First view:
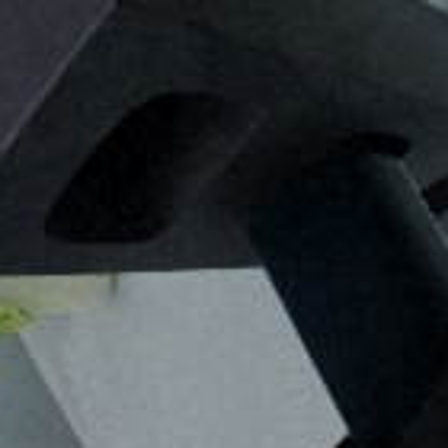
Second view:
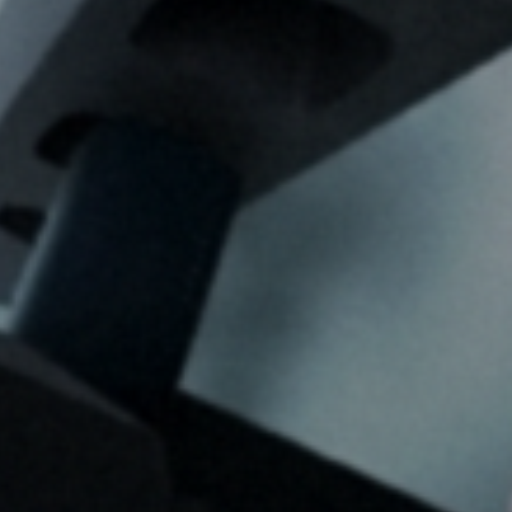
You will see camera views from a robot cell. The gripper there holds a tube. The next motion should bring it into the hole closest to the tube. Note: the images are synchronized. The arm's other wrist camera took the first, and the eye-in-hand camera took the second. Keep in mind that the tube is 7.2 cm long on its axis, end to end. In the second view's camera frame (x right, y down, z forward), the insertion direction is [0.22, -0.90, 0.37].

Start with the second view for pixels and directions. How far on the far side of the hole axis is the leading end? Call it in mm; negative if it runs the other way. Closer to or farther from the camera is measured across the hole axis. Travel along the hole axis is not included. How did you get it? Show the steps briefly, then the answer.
The second view: leading end at x=161, y=164, hole at x=128, y=159
The first view: leading end at x=320, y=195, hole at x=331, y=190
Let g be the gap along the axis, d the offset away from the second view's camera, and s the offset to the right in the second view
s ≈ 4.5 mm
In the second view it looks -0.4 mm out along the axis: 0.92 g + 0.4 d - 0.01 s = -0.4
In the first view it looks -1.7 mm across the axis (right is positive): 0.63 d + 0.78 s = -1.7
Solving: g = 3.2 mm, d = -8.3 mm
Final answer: -8.3
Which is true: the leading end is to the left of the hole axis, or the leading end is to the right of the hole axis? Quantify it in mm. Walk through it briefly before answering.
Leading end at x=161, y=164, hole at x=128, y=159
Gap along the axis ≈ 3.2 mm
Pushed straight in, it lands at x=166, y=143
Its miss has a component of 32.5 px to the right
Scale that way ≈ 7.25 px/mm
Offset = 32.5 / 7.25 = 4.5 mm
Final answer: right, 4.5 mm
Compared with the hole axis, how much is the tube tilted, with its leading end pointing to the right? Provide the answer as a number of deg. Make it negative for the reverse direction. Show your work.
Leading end at x=161, y=164
30 mm back along its center line: x=85, y=371
If it were straight, that would be at x=111, y=383
The difference has a component of 28.2 px to the left
At about 8.2 px/mm, that's 28.2 / 8.2 = 3.4 mm
Its tail end leans asin(3.4 / 30) = 7° that way, so its leading end points to the right
Final answer: 7
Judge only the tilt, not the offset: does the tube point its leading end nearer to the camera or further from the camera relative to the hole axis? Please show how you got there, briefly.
If it were straight, the tube would be seen about 66° from end-on
It's seen about 63° from end-on
Its tail end leans 66 - 63 = 3° nearer to the camera, so its leading end points further from the camera
Final answer: further
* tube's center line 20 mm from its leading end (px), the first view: x=387, y=319
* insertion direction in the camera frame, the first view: [-0.59, -0.73, 0.33]
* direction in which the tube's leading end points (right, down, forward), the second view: [0.33, -0.84, 0.42]
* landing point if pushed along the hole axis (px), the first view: x=307, y=178
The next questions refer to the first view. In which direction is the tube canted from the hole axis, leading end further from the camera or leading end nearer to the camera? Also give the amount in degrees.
nearer, 1 deg
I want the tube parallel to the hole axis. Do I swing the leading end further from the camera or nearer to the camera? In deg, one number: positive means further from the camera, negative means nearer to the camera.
1
